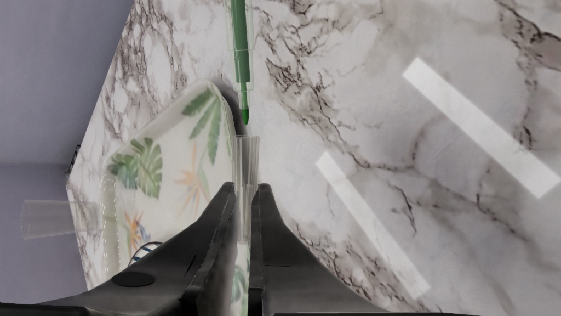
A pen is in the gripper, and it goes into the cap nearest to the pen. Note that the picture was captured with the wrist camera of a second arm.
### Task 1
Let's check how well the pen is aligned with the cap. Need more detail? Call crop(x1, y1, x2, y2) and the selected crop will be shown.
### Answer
crop(200, 50, 300, 150)
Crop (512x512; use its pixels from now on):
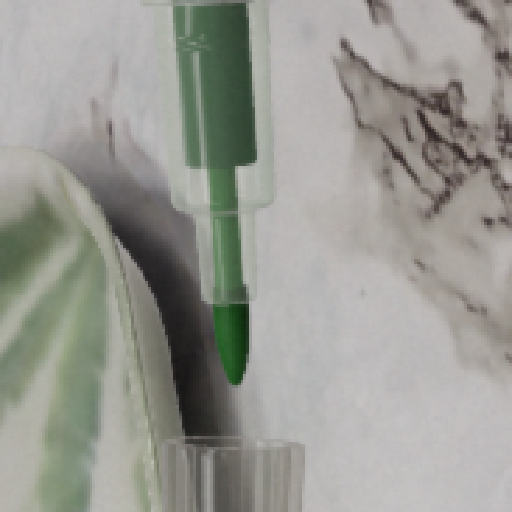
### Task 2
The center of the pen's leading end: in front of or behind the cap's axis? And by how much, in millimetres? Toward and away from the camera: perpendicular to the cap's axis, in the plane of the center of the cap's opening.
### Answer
Hard to tell from this view: probably between 8.0 mm in front and 3.0 mm behind. A closer look or another angle would help.
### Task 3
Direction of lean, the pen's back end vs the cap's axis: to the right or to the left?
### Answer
Left
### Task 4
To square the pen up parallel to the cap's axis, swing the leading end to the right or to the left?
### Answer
Left
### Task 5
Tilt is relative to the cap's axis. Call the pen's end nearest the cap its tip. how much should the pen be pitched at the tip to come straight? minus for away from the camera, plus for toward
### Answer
+8°
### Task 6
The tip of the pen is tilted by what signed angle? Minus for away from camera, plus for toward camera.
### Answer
-8°
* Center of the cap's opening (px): (234, 443)
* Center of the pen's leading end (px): (236, 386)
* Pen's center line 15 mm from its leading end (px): (222, 177)
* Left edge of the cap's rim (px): (175, 441)
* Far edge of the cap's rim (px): (234, 438)
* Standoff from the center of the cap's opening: 4.2 mm
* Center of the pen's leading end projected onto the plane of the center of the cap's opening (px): (234, 443)
